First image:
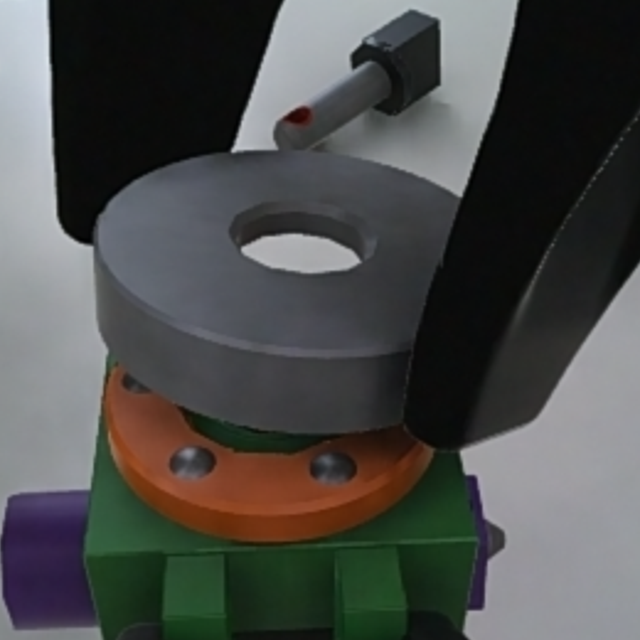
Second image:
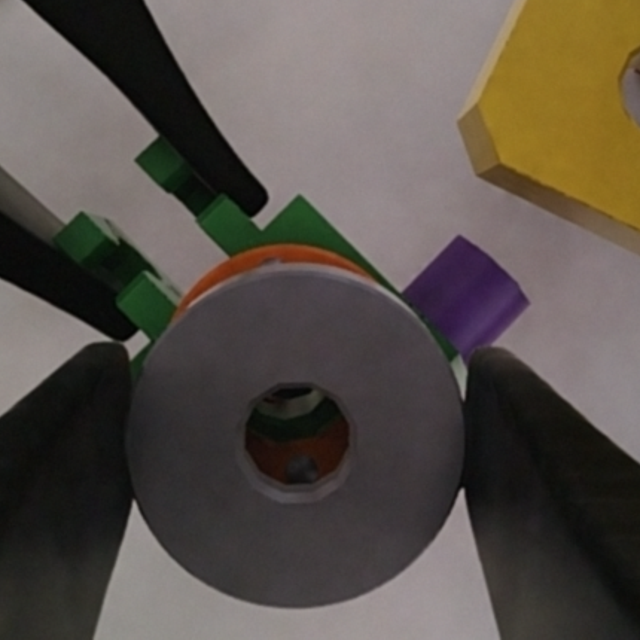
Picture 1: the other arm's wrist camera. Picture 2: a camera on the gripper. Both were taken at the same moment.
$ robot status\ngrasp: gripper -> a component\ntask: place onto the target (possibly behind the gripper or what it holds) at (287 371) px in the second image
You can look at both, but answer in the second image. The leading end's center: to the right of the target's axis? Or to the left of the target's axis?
right
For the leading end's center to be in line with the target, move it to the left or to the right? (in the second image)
left
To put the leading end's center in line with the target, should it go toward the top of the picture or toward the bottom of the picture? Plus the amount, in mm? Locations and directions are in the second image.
up, 6.5 mm
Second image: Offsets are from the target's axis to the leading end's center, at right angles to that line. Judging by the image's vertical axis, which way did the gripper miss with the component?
Down
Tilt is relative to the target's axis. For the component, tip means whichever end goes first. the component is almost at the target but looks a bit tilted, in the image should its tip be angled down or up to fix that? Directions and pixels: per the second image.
its tip should be angled down.
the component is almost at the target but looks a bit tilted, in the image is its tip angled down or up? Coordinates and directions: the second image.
its tip is angled up.
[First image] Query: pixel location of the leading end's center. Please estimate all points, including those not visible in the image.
(295, 313)
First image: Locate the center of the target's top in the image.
(270, 378)
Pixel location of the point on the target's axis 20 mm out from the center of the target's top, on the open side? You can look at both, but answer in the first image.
(264, 236)
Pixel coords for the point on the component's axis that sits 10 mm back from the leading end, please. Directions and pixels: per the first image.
(302, 238)
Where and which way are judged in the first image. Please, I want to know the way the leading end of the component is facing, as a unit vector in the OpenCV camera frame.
[-0.06, 0.79, 0.61]
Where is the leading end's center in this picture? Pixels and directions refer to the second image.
(298, 419)
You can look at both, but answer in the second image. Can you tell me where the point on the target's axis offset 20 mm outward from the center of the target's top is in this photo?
(282, 387)
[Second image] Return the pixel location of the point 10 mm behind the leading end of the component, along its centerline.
(296, 441)
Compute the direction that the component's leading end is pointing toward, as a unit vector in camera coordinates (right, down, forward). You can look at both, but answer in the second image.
[-0.02, -0.05, 1.00]
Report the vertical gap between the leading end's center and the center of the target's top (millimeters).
5.0 mm
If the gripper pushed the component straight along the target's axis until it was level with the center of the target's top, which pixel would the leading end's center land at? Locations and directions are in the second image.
(298, 413)
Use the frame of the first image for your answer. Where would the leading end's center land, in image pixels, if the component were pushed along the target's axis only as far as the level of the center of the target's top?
(296, 345)
